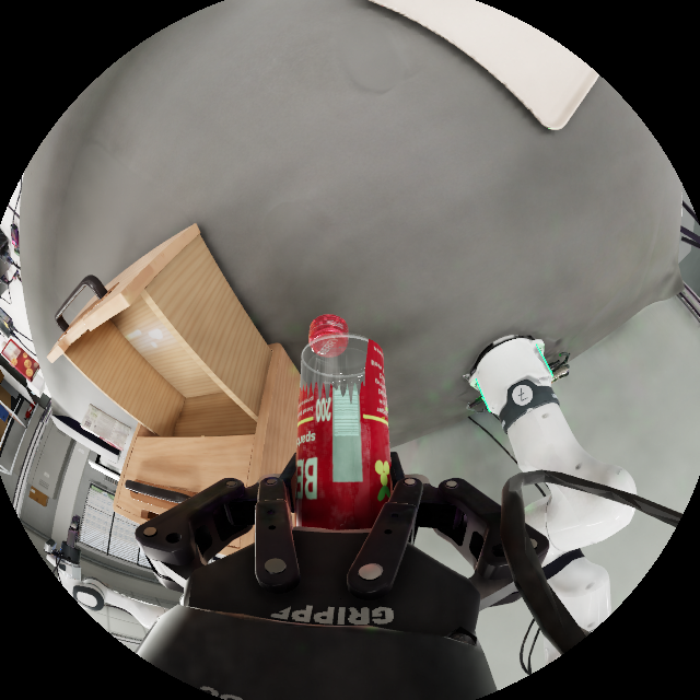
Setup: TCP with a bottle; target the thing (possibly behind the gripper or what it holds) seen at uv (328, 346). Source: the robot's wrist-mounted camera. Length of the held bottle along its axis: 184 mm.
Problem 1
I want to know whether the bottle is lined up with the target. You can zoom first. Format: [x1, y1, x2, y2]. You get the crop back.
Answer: [260, 270, 470, 480]
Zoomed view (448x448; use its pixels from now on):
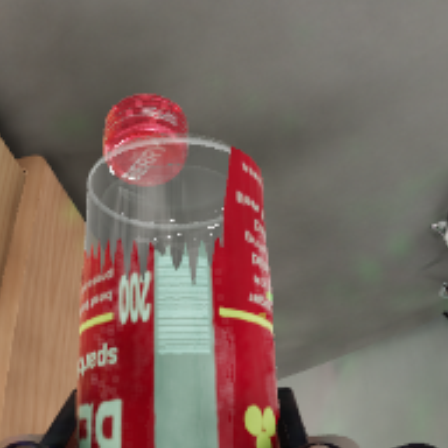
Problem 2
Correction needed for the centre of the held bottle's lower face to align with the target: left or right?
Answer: left
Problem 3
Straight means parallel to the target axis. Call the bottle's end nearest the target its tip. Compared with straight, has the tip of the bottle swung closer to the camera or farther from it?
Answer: closer
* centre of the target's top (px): [145, 161]
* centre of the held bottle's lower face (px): [174, 177]
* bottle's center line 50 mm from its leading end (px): [175, 332]
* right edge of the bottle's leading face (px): [253, 178]
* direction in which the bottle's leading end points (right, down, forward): [-0.02, -0.84, 0.54]
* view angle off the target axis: 45°
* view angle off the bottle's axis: 58°
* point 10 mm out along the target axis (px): [144, 184]
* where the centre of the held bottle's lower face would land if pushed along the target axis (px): [174, 162]
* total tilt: 11°
